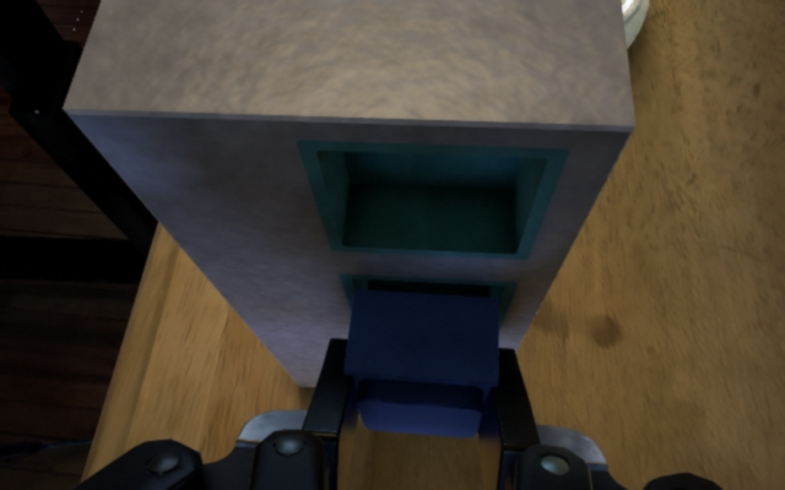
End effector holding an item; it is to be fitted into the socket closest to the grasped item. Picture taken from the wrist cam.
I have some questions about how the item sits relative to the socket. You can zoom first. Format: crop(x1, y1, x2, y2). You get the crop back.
crop(250, 200, 540, 490)
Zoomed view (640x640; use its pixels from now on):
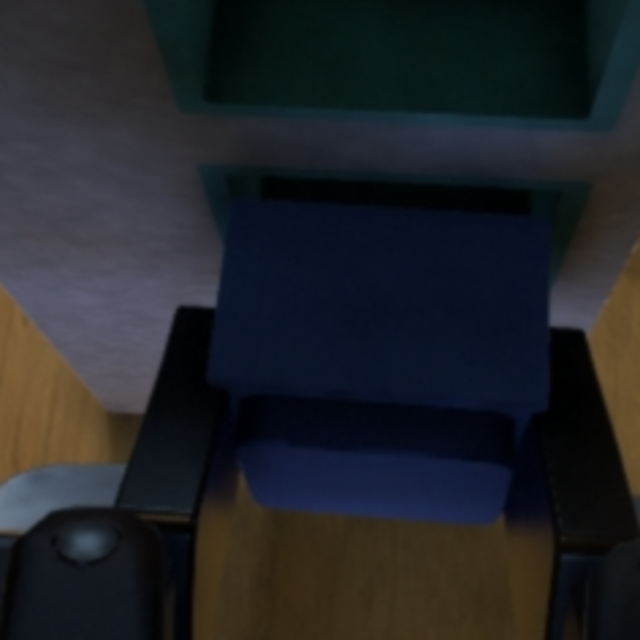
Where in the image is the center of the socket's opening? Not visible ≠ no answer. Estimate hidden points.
(391, 237)
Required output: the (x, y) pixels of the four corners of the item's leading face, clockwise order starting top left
(229, 195), (550, 215), (523, 327), (256, 309)
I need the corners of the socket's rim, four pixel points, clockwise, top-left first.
(224, 174), (564, 190), (530, 290), (252, 275)
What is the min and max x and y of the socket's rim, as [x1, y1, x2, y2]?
[224, 174, 564, 290]
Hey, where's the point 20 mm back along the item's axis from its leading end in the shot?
(376, 449)
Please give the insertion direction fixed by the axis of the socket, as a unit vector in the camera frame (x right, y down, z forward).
[0.07, -0.91, 0.42]
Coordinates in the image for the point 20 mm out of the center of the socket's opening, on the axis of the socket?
(382, 423)
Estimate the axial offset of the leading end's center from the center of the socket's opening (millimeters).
2.8 mm
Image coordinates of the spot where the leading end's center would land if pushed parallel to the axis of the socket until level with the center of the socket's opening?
(389, 242)
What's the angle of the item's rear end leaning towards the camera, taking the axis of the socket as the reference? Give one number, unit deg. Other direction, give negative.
5
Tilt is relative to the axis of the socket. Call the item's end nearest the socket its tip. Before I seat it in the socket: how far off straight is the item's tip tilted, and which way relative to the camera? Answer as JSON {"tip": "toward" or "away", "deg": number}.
{"tip": "away", "deg": 5}
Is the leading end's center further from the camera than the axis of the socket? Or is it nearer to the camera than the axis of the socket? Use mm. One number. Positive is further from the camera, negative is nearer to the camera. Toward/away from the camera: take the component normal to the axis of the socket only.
1.6
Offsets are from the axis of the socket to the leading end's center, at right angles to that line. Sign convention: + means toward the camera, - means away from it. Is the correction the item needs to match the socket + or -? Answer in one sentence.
The correction is +.
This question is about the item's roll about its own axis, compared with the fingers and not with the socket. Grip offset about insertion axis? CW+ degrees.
-2°
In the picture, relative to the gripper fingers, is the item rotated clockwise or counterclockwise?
It's rotated counterclockwise.
